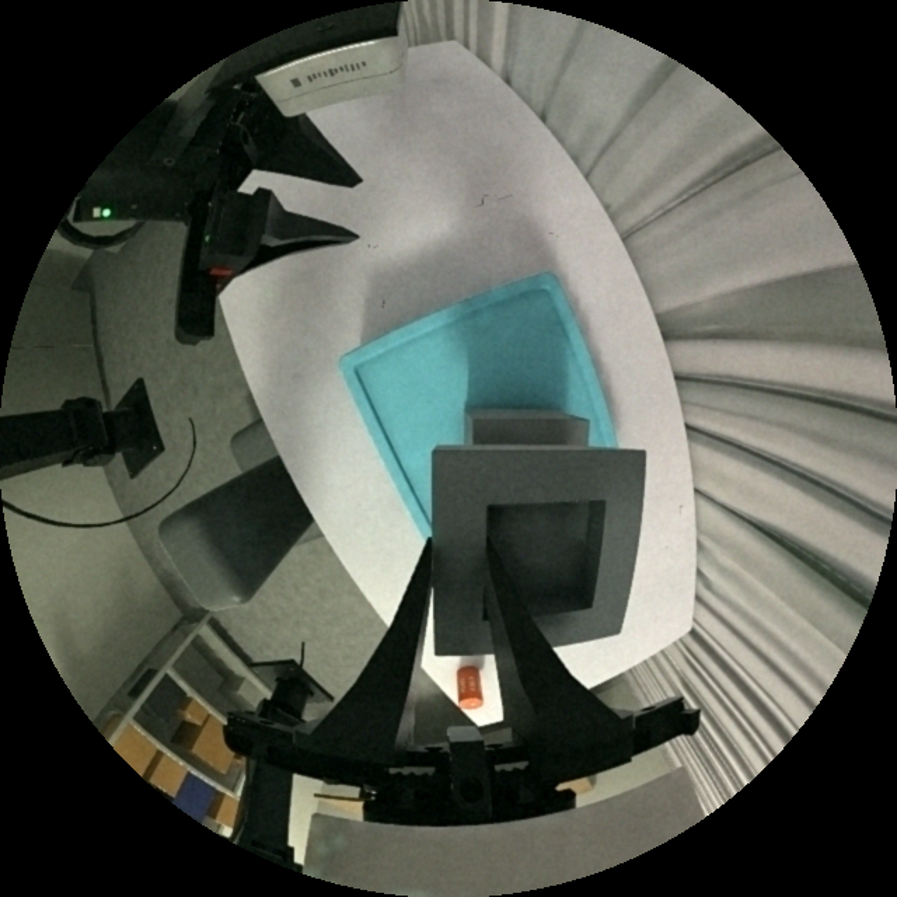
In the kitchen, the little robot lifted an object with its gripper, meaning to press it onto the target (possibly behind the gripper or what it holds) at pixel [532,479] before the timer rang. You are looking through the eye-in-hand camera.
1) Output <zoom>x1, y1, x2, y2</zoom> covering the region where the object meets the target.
<zoom>340, 320, 670, 650</zoom>
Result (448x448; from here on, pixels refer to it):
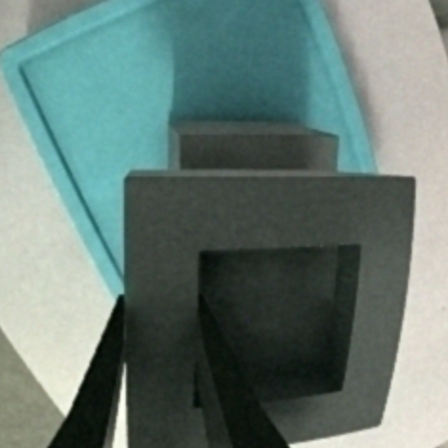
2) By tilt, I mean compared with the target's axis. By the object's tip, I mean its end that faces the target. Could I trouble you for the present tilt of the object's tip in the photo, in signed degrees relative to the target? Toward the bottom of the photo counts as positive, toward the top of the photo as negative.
+10.2°
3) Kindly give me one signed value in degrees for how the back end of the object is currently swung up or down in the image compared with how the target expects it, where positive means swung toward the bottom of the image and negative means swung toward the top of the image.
-10.2°
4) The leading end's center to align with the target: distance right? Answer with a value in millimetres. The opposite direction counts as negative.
26
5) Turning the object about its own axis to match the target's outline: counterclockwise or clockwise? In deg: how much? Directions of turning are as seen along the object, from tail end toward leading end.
counterclockwise, 0.8°
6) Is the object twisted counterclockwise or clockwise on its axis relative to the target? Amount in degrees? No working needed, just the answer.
clockwise, 0.8°
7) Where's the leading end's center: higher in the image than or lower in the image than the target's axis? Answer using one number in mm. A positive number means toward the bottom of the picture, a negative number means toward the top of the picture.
13
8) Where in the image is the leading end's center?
x=225, y=265
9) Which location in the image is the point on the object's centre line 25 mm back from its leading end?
x=237, y=279
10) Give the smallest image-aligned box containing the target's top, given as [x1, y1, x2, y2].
[177, 133, 340, 293]
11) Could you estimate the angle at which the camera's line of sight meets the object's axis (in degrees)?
18.7°
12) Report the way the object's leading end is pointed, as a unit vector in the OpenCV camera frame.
[-0.02, -0.03, 1.00]
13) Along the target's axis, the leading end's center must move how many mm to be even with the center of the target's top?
Unclear at this size: about 26 to 51 mm. A closer look would help.
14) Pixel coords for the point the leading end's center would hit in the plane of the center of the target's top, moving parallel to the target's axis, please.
x=212, y=239
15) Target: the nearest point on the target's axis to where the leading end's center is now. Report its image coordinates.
x=280, y=238
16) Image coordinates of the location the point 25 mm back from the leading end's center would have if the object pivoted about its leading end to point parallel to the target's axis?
x=237, y=289
